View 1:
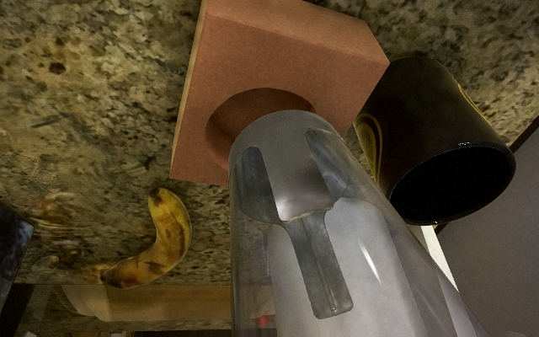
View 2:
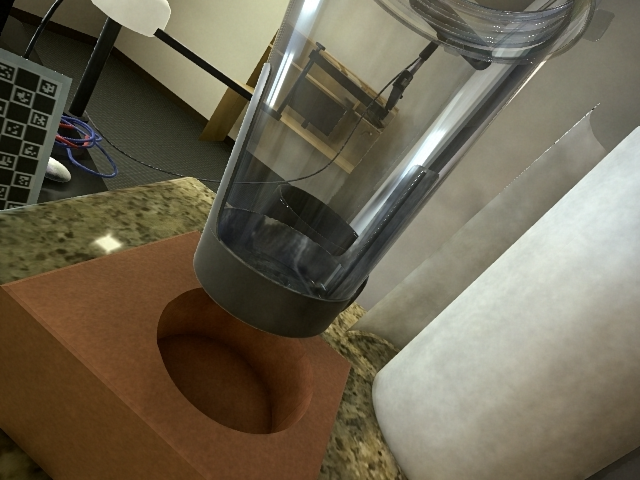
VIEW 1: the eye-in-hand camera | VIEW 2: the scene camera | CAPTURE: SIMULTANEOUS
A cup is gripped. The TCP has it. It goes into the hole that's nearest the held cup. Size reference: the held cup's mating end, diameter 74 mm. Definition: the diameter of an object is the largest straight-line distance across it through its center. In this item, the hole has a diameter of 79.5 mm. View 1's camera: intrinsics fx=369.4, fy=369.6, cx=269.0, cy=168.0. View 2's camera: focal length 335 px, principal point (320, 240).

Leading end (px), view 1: (284, 156)
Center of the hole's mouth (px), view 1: (264, 138)
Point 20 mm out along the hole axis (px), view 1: (266, 159)
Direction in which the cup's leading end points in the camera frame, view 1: [-0.18, -0.63, 0.75]
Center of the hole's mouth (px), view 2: (244, 348)
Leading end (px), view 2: (264, 288)
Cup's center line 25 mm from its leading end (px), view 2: (289, 244)
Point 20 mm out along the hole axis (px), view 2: (267, 320)
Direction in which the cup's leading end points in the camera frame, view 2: [-0.50, 0.83, 0.26]
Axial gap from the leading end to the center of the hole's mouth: 27.0 mm
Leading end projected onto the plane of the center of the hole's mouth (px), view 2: (234, 326)
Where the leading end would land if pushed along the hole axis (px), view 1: (279, 128)
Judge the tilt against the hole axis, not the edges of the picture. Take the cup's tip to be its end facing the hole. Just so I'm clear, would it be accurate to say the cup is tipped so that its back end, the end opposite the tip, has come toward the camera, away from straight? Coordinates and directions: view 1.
Yes
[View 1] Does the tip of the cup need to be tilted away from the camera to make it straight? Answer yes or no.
no
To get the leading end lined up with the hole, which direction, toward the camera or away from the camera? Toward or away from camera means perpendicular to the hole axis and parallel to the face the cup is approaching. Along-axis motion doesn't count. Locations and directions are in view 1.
Away
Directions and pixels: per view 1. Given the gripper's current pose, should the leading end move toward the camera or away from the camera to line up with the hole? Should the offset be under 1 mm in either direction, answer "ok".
Away
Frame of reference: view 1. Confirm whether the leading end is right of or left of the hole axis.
Right
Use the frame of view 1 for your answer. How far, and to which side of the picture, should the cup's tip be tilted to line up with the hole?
6° to the right
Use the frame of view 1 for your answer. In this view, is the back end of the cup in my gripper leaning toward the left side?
No
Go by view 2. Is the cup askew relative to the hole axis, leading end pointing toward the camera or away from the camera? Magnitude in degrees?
3° toward
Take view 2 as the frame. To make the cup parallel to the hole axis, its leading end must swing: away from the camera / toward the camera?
Away
